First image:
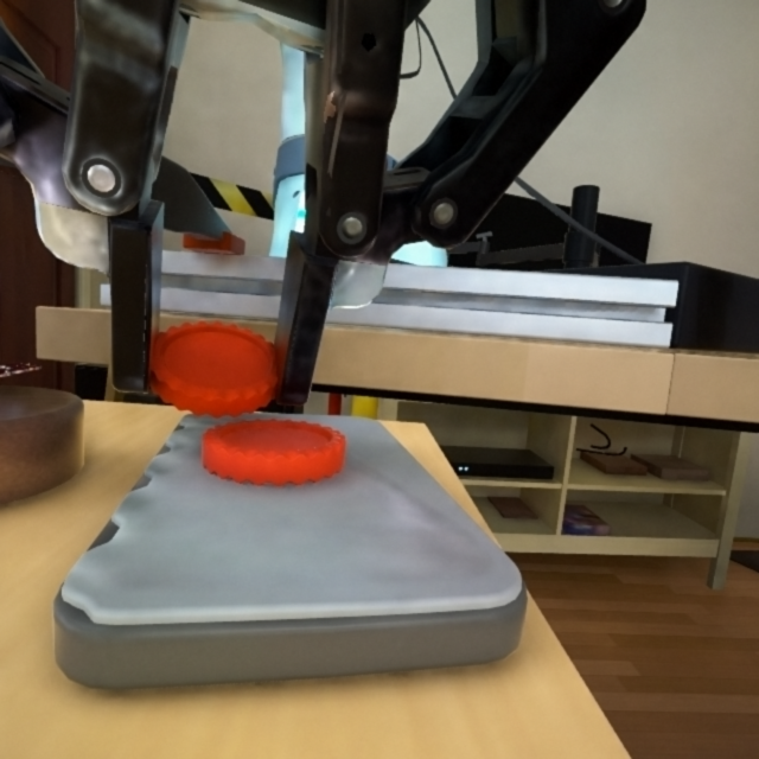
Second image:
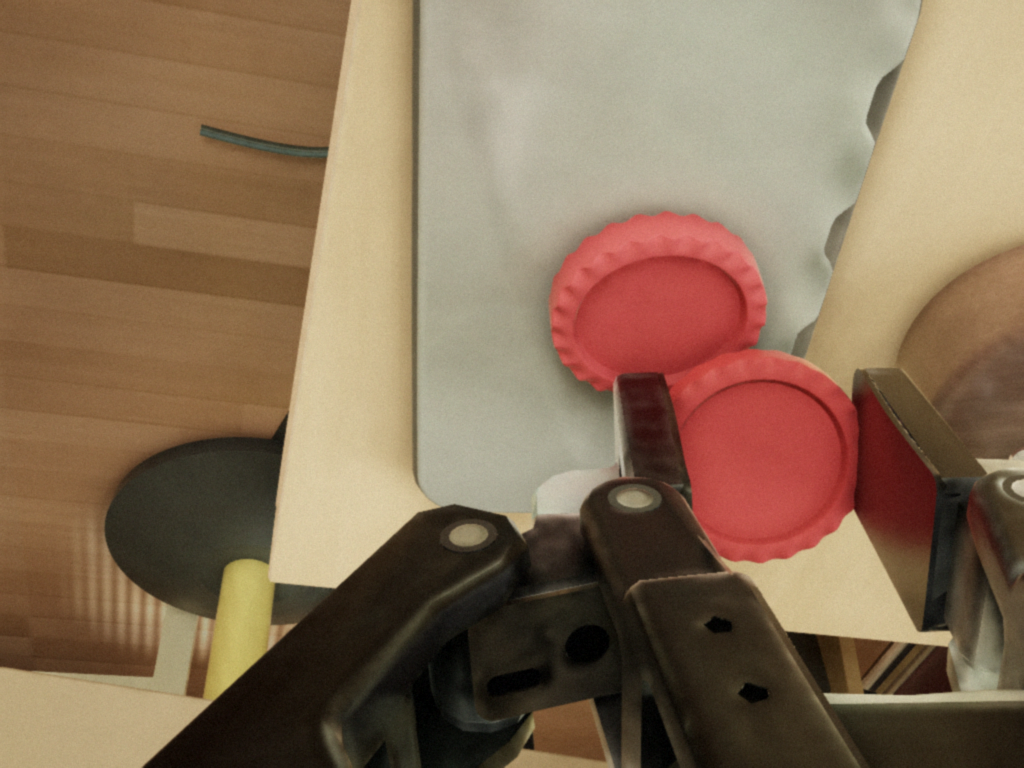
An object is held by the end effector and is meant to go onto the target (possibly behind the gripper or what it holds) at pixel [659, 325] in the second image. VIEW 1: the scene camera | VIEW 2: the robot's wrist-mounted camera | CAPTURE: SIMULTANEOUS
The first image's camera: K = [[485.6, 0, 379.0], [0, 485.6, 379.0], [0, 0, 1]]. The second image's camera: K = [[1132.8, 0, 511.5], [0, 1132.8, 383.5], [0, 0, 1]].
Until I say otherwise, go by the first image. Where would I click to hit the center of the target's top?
(276,434)

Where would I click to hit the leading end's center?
(216,375)

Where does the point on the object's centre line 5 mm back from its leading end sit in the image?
(218,359)

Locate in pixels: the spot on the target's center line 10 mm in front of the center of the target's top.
(279,391)

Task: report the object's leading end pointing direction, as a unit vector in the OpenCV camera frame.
[-0.28, 0.78, 0.55]

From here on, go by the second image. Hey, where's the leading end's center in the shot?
(751,450)

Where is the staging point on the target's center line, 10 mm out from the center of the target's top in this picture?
(669,372)

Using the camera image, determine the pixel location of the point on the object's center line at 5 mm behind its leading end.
(757,461)

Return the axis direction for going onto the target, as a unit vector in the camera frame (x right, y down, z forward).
[-0.05, -0.71, 0.71]

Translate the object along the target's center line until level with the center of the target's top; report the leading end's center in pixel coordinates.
(738,400)

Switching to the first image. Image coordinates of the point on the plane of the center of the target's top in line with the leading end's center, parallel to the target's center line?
(214,416)

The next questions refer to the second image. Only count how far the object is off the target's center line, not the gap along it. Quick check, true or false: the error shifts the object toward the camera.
False

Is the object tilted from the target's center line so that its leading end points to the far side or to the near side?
Far side

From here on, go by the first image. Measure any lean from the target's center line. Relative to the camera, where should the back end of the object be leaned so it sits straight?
Away from the camera

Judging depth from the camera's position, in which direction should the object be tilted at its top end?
Away from the camera's position
